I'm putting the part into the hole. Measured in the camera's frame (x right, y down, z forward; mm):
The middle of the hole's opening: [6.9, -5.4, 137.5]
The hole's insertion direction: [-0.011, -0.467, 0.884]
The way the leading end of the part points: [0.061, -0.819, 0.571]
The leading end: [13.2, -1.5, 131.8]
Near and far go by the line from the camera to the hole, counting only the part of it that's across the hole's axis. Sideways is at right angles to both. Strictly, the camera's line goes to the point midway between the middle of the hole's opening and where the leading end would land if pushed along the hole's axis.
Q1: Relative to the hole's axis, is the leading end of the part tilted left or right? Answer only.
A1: right
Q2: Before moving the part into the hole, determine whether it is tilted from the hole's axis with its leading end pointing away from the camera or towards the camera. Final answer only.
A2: towards
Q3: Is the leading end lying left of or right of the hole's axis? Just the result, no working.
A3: right
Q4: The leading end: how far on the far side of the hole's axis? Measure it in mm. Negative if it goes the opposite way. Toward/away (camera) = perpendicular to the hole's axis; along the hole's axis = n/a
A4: 1.9
